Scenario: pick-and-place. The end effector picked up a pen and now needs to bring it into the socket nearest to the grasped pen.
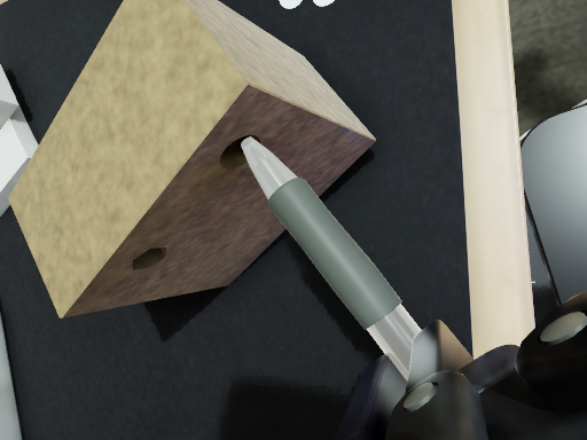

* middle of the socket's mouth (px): (240, 152)
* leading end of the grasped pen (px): (246, 141)
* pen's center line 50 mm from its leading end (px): (367, 298)
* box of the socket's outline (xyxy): [219, 135, 260, 169]
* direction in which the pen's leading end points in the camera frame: [-0.59, -0.77, 0.24]
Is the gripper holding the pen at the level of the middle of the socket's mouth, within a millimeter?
yes
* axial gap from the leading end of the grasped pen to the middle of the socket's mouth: 0.5 mm
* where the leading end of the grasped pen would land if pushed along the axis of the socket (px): (245, 140)
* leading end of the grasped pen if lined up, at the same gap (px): (241, 153)
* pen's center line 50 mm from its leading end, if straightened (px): (362, 301)
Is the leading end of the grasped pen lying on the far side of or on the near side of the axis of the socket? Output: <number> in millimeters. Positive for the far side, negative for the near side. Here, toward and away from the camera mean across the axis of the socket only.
-3.4
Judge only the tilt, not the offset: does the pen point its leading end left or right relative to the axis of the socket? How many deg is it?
left, 1.6°
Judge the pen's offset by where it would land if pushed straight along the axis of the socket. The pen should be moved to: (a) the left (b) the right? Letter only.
a
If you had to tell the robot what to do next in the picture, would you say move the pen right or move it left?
I'd say move it left.
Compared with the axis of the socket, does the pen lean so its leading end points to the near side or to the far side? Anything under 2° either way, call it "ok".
near side
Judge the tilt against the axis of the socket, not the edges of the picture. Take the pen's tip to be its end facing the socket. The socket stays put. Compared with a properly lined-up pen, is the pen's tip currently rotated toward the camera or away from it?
The tip is rotated 5.7° toward the camera.
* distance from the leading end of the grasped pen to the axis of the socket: 4.5 mm
